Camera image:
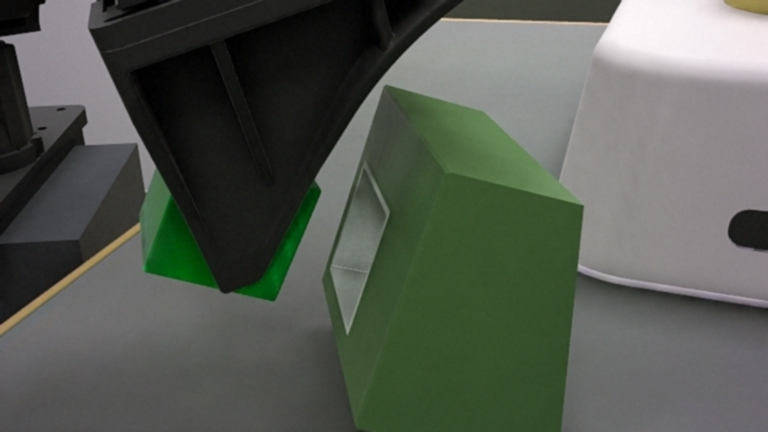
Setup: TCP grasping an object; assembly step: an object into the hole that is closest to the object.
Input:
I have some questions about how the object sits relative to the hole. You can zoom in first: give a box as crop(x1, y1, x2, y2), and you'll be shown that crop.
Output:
crop(110, 0, 480, 370)
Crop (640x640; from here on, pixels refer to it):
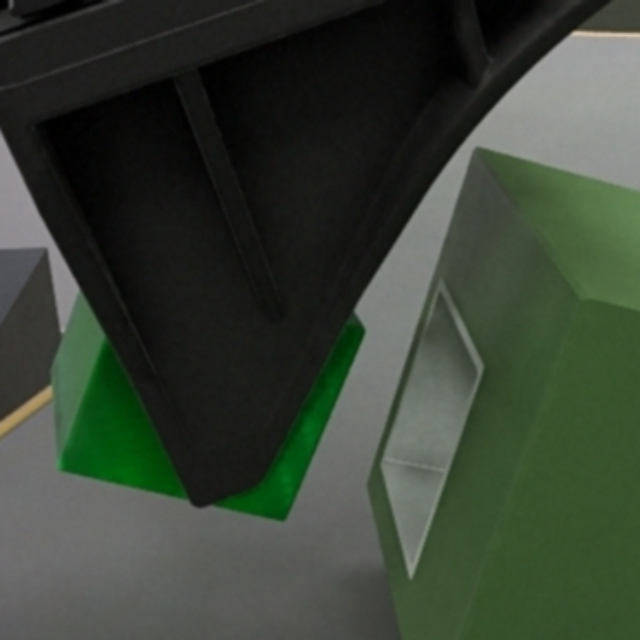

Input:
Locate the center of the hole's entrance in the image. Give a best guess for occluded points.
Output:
(426, 421)

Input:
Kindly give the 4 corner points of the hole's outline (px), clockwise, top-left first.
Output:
(439, 288), (478, 372), (412, 566), (384, 460)

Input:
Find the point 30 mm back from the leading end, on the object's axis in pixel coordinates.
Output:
(141, 336)

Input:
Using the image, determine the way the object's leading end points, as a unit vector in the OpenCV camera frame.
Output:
[0.87, 0.26, 0.43]

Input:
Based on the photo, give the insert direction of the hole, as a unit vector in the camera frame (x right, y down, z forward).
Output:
[0.94, 0.21, 0.29]

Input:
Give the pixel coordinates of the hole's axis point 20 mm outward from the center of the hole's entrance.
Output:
(321, 398)

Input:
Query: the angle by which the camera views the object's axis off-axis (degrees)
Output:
72°

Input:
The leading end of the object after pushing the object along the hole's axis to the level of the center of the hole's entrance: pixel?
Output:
(425, 407)

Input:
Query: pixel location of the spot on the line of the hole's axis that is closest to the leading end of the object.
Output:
(303, 395)

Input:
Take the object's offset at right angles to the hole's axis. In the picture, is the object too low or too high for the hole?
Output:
It's too high in the picture.

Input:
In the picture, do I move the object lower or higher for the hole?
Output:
Move it lower in the picture.

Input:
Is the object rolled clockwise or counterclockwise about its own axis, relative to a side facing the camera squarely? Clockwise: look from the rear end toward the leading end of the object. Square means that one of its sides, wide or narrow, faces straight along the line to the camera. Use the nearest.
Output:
Clockwise

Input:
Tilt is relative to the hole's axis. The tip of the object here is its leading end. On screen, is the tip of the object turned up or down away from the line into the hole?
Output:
down

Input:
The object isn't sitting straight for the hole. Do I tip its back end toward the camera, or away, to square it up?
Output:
Away

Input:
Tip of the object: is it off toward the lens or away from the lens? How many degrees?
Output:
Away from the lens, 9°

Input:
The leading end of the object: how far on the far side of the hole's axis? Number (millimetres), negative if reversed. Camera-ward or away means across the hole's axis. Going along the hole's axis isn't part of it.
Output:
3
